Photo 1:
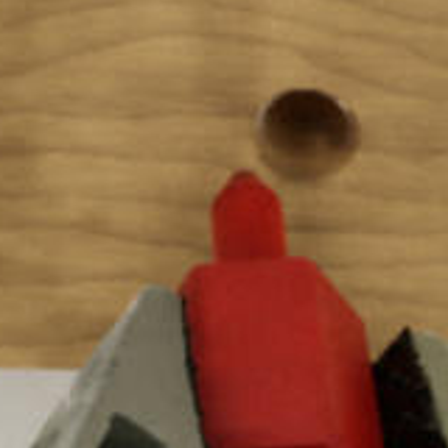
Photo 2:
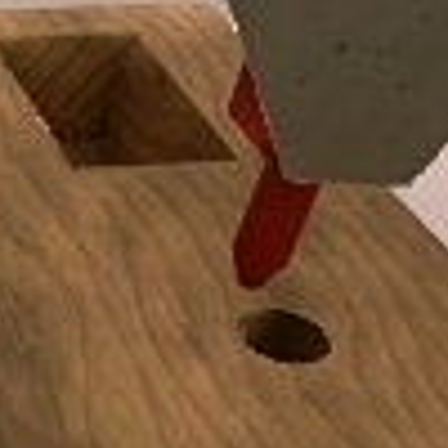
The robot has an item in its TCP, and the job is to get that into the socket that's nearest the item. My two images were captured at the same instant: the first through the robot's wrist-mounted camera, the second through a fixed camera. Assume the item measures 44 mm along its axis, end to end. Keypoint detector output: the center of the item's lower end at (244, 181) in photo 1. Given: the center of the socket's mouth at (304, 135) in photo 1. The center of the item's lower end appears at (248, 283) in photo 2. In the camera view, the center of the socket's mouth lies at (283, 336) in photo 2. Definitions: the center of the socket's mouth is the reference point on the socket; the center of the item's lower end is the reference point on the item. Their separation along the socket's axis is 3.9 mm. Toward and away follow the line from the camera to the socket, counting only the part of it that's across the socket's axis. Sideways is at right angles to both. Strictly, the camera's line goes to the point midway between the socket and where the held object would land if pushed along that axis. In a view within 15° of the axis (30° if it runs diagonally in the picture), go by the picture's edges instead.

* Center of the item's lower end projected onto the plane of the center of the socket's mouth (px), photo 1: (245, 158)

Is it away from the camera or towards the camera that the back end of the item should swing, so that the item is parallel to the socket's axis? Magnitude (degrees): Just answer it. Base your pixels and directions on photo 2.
4° away

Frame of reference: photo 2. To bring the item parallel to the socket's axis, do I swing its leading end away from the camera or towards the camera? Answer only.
Towards
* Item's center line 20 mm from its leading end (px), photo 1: (254, 315)
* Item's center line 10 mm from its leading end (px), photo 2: (274, 219)

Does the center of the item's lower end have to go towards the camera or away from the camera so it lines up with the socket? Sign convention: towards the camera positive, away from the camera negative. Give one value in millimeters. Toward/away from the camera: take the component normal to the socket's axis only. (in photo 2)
+3.2

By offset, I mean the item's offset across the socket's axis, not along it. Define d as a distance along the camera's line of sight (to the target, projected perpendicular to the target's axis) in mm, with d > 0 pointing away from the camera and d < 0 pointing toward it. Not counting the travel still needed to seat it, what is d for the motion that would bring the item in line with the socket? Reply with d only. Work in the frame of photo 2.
-3.2
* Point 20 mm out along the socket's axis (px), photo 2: (333, 195)

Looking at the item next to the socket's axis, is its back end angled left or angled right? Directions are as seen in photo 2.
Right

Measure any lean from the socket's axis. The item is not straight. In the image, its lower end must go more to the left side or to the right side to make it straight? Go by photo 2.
right
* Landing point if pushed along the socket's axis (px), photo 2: (240, 308)

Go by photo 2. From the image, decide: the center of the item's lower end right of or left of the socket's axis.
Left

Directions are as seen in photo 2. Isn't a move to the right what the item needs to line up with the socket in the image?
Yes
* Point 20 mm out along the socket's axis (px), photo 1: (302, 263)
